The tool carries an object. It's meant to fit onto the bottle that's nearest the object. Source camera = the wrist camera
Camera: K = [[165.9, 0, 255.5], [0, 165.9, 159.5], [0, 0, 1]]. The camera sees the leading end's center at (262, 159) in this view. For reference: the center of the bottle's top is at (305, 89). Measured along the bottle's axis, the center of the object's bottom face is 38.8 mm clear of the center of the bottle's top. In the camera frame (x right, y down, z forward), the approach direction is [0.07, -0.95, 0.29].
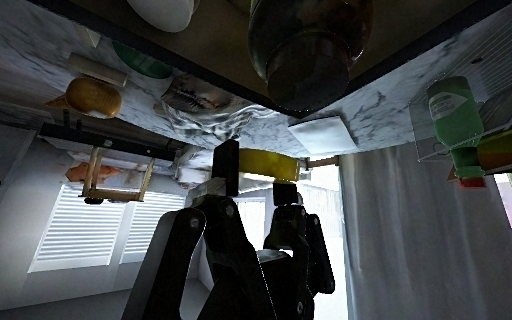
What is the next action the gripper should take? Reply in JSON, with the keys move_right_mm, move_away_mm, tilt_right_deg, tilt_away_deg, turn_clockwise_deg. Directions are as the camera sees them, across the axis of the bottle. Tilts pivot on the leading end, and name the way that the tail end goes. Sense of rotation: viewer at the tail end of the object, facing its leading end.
{"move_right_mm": 28.8, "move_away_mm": -28.6, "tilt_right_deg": 7, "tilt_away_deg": -5, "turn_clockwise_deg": 0}
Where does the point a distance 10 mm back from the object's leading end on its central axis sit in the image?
(260, 171)
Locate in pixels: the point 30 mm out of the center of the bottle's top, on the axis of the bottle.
(306, 131)
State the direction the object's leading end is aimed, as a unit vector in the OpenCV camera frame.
[0.17, -0.97, 0.19]
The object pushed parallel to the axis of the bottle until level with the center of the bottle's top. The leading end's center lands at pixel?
(265, 115)
